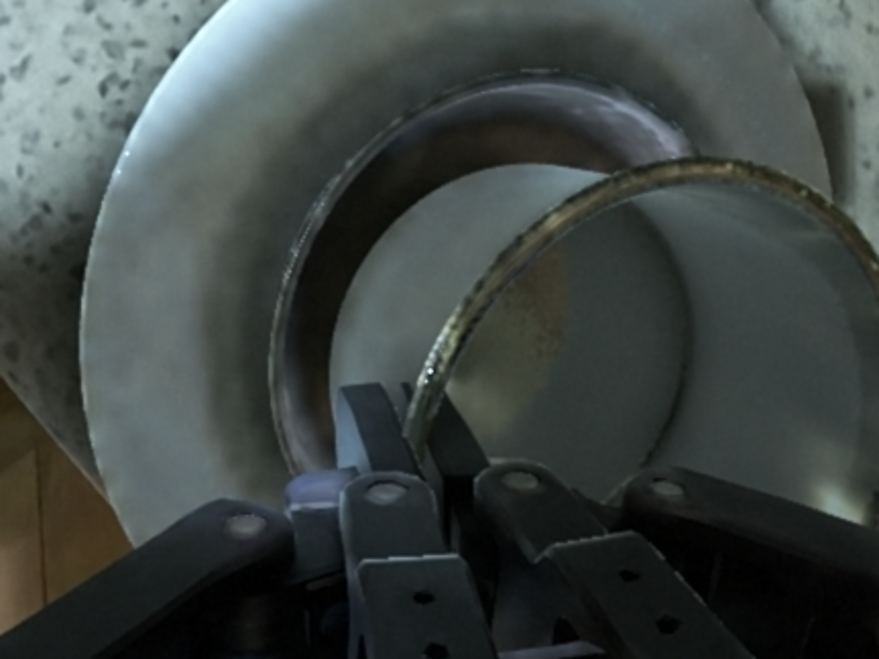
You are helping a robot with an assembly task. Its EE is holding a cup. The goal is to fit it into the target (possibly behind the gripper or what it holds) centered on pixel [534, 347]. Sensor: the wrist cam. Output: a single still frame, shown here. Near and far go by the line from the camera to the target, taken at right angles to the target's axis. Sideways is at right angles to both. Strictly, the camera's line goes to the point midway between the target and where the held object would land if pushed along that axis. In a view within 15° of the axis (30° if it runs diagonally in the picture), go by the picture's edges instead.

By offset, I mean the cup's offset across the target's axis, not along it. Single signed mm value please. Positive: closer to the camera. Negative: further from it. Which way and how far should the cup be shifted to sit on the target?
-7.1

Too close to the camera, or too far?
Too close.

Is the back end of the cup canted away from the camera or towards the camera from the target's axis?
towards

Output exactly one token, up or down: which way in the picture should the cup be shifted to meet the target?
up

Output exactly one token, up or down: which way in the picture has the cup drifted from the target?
down

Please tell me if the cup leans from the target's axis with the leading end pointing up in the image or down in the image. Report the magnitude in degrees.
1° down
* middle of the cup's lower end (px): x=521, y=364
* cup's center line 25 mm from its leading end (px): x=563, y=391
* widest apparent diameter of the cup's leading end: 389 px
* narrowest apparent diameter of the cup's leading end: 347 px
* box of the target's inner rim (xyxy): [279, 81, 737, 580]
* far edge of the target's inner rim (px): x=691, y=452
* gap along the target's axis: 0.0096 m
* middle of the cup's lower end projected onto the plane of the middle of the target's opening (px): x=502, y=352
